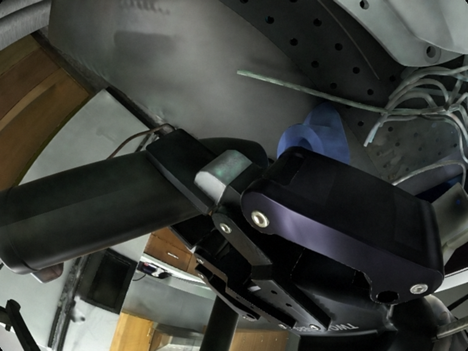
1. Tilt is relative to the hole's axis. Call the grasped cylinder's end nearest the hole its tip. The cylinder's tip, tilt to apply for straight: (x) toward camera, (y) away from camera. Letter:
x

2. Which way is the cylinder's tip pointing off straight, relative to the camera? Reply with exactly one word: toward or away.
away

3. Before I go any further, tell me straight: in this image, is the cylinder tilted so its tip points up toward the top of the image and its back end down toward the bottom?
Yes

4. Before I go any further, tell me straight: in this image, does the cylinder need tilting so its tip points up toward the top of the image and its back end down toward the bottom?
No

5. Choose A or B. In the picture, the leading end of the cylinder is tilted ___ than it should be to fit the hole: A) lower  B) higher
B
